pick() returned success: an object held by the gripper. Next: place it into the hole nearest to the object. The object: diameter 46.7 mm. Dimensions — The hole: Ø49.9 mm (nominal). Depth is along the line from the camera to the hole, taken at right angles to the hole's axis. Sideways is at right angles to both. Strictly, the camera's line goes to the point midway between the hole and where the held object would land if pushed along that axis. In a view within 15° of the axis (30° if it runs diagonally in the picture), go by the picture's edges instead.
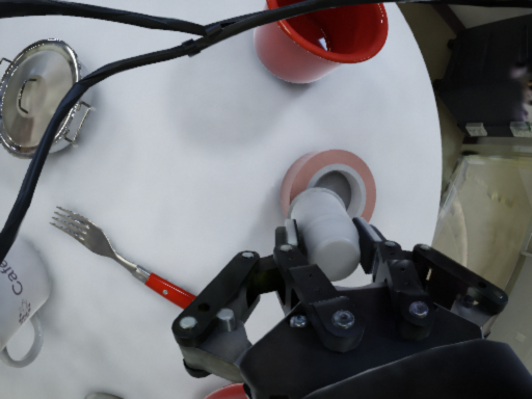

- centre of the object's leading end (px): (316, 215)
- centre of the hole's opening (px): (337, 199)
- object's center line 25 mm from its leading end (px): (322, 228)
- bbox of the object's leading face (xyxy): [287, 187, 345, 241]
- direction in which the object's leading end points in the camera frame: [0.03, -0.29, 0.96]
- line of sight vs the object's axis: 22°
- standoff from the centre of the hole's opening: 0.009 m
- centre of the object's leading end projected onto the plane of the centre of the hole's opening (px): (312, 213)
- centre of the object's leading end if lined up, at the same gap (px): (342, 201)
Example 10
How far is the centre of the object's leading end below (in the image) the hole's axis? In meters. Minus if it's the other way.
0.018
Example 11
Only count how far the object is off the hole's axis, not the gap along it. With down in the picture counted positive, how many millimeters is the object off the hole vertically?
18 mm
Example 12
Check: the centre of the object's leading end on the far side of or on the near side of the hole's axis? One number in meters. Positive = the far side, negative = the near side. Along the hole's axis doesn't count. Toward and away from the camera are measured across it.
-0.016
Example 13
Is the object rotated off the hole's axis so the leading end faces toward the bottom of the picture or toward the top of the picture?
up
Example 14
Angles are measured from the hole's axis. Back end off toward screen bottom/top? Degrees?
Toward screen bottom, 13°
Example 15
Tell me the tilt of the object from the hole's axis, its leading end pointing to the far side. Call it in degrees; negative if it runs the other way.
11
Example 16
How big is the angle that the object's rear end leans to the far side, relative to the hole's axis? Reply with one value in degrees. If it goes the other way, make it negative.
-11
